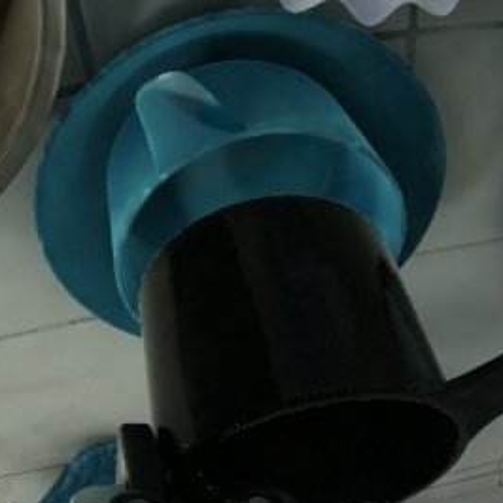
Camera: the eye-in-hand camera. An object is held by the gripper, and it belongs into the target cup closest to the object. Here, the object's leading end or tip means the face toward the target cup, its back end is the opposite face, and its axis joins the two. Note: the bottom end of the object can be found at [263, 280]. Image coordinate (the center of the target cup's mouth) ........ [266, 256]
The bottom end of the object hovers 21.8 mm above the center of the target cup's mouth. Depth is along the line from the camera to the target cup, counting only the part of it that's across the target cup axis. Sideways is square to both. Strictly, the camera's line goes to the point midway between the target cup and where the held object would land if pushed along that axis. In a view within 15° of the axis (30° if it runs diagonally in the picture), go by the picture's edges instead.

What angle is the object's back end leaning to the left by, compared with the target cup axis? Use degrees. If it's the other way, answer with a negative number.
3

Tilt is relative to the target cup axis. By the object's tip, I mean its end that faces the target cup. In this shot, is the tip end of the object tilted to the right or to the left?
It's tilted to the right.

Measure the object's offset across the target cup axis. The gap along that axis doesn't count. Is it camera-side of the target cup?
Yes.

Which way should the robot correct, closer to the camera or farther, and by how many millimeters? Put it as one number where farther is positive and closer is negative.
+14 mm

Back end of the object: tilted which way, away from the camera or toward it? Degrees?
Away from the camera, 5°

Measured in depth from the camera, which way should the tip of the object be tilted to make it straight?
Away from the camera

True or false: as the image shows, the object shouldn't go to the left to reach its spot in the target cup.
True

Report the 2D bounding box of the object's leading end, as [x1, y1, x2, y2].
[141, 189, 379, 351]

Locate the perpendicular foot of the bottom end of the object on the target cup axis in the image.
[285, 308]
